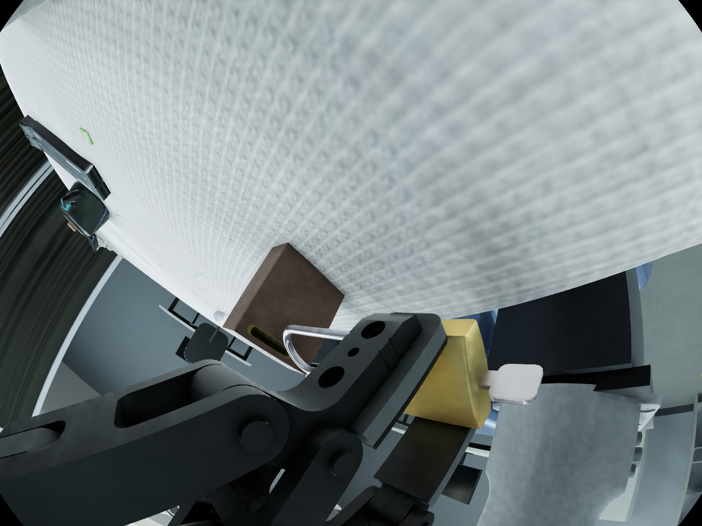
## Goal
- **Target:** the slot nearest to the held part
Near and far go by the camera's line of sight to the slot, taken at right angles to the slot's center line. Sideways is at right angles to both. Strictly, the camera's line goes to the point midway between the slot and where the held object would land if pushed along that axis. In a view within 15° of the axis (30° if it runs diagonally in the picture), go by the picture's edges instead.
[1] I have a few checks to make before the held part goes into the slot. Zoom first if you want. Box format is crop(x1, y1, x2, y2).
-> crop(240, 276, 490, 526)
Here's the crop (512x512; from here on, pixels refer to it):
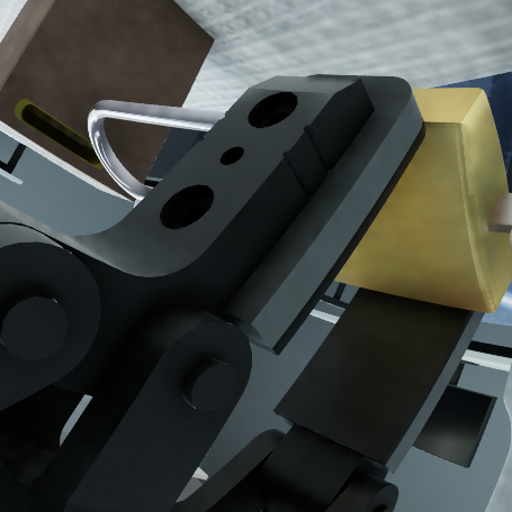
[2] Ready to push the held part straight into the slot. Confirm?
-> Not yet. Twist the held part 31° counterclockwise, as seen from its rear end. Then guide it straight in.
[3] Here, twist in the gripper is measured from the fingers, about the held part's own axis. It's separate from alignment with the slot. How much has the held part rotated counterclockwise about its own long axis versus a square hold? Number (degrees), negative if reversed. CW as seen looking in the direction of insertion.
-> -11
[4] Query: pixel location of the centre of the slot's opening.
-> (63, 135)
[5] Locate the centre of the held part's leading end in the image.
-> (97, 146)
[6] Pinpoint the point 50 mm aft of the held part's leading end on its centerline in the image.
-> (229, 174)
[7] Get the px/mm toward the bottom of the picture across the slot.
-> 3.4
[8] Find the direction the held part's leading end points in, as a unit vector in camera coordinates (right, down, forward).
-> [-0.69, 0.11, 0.71]
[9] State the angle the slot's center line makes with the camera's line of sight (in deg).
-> 27°
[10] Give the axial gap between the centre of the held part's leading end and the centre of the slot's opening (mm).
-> 20.5 mm
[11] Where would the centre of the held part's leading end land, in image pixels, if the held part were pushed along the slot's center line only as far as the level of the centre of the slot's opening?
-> (63, 136)
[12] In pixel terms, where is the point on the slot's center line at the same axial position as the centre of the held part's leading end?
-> (98, 145)
